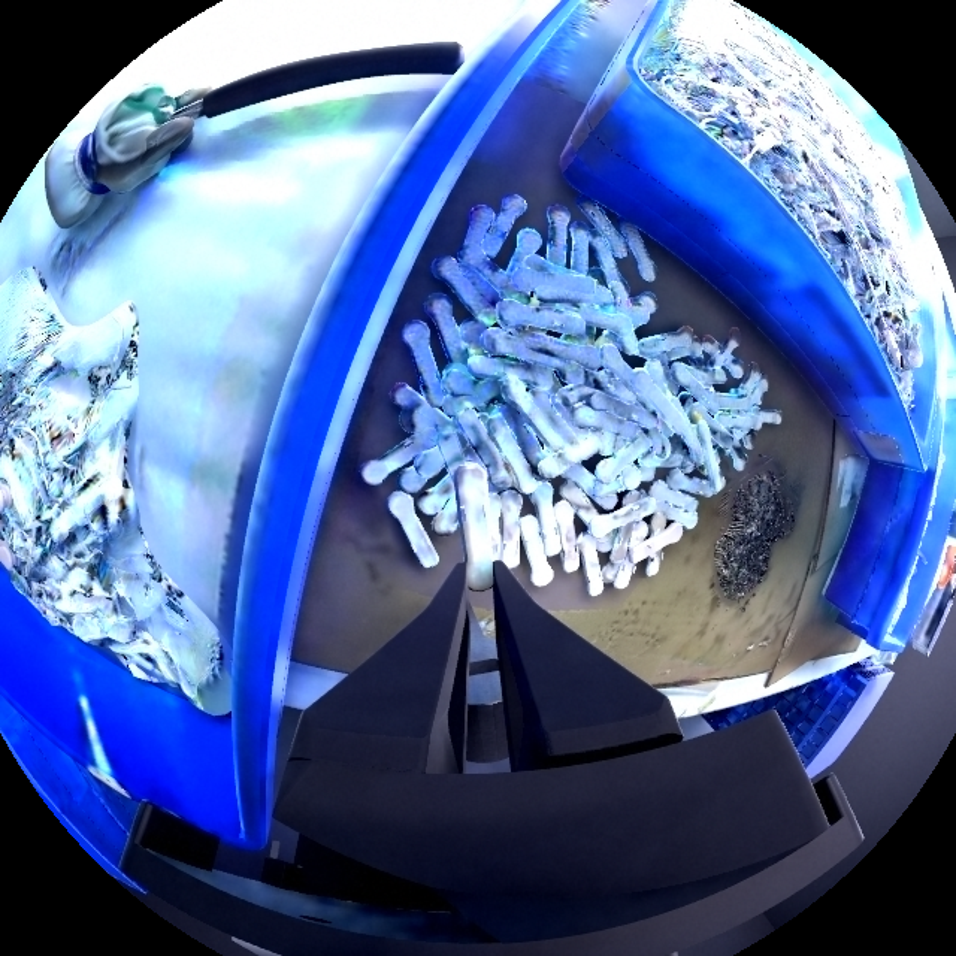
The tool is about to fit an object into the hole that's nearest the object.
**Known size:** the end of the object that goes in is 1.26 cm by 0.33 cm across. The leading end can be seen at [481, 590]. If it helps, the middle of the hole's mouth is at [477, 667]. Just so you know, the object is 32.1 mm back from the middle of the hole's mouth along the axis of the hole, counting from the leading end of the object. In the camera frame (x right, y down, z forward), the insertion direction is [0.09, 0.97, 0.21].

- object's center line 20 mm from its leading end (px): [475, 532]
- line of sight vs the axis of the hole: 49 deg
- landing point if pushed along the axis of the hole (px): [489, 665]

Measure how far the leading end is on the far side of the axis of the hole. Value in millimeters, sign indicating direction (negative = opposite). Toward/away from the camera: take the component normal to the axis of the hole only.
0

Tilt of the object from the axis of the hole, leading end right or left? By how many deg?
0 deg

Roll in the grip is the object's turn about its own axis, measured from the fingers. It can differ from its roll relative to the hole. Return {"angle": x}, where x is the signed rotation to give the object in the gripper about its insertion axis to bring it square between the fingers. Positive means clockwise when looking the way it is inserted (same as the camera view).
{"angle": 8}

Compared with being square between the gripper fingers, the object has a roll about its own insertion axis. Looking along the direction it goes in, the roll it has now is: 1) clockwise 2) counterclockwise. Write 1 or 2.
2

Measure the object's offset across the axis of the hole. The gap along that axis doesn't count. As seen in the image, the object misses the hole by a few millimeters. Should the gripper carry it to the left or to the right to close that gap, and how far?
To the left, 4 mm

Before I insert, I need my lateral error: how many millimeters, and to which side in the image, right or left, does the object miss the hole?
4 mm, right
